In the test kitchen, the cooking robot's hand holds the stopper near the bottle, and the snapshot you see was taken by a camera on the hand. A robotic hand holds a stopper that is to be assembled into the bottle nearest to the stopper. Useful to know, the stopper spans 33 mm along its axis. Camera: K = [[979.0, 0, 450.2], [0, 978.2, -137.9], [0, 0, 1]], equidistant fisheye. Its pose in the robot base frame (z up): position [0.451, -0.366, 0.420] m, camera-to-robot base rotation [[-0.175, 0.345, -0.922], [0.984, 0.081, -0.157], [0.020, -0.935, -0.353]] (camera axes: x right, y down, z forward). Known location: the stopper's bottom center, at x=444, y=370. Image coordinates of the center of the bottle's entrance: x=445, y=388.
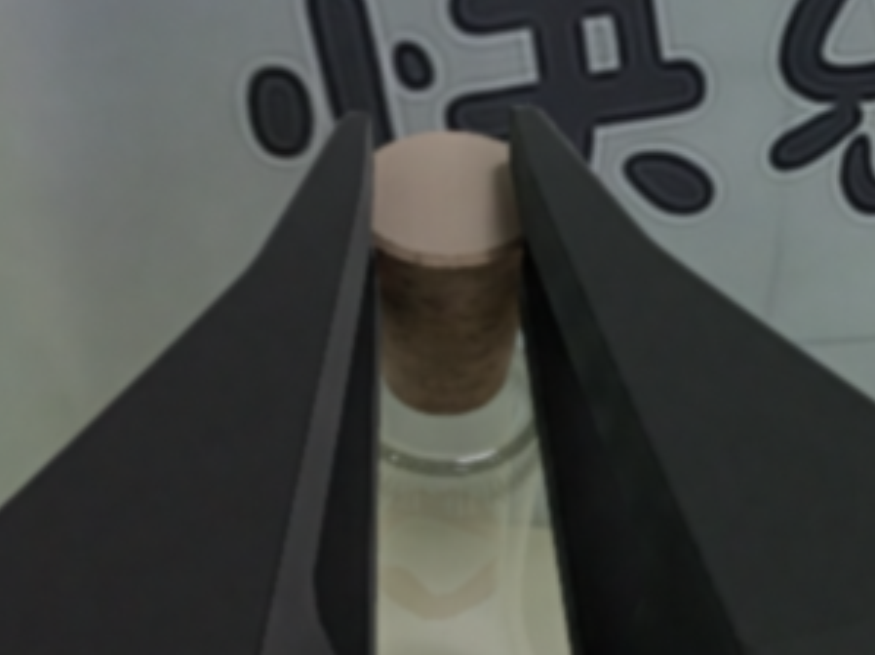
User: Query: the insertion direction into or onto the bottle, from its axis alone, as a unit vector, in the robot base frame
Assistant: [0.00, 0.00, -1.00]
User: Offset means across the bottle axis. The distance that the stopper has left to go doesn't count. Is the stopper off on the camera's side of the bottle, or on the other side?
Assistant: the other side
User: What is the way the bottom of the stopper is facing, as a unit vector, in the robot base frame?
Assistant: [-0.03, 0.00, -1.00]
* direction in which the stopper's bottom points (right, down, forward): [-0.02, 0.92, 0.38]
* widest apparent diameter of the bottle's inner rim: 166 px
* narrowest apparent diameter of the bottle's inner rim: 122 px
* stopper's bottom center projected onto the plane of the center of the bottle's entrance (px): x=444, y=379
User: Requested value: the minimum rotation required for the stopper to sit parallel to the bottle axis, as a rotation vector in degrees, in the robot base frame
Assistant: [0, -2, 0]
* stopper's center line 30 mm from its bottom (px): x=448, y=211
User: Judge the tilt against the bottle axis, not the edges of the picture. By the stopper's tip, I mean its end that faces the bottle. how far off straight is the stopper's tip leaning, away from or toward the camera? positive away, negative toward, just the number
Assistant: +1.8°
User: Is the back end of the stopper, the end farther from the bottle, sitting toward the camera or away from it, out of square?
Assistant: Toward the camera
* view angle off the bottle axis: 38.5°
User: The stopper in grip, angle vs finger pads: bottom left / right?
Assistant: left
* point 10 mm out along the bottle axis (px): x=446, y=340
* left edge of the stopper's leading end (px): x=380, y=368
